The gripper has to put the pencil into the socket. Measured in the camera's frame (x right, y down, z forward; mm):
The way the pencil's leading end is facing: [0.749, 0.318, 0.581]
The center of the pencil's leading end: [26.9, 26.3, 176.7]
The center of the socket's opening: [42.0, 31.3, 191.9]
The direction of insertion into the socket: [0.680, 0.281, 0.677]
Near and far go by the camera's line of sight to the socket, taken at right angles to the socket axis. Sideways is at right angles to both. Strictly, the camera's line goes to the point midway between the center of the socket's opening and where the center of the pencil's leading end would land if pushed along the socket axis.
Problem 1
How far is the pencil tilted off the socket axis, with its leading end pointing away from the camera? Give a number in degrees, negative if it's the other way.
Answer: -6.9

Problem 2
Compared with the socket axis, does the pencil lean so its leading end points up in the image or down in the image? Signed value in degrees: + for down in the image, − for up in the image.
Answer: 1.3

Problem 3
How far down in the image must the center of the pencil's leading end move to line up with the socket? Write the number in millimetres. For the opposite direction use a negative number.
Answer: -1.2
